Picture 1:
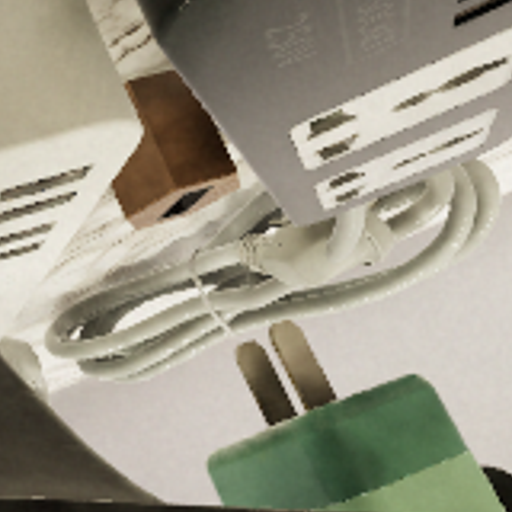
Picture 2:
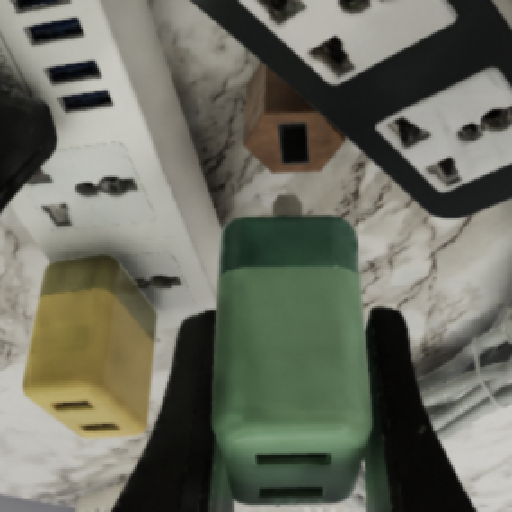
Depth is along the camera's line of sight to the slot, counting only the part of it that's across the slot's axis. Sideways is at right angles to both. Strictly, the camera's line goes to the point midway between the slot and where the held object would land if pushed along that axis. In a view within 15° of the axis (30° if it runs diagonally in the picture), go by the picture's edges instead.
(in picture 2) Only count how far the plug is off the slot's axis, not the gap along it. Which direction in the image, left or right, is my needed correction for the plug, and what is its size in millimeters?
Right, 2 mm
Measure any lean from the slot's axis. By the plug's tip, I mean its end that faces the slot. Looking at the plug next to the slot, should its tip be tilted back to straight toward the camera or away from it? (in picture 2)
Its tip should be tilted back toward the camera.
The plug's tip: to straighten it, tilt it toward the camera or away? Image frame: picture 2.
Toward, by 3°.
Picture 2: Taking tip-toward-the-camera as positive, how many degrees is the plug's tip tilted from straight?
-3 degrees
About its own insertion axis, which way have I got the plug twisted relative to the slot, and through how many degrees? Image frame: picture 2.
Clockwise, through 4 degrees.
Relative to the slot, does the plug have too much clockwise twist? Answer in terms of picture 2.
Yes.
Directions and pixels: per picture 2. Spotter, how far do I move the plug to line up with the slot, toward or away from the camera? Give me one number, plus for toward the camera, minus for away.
-8 mm
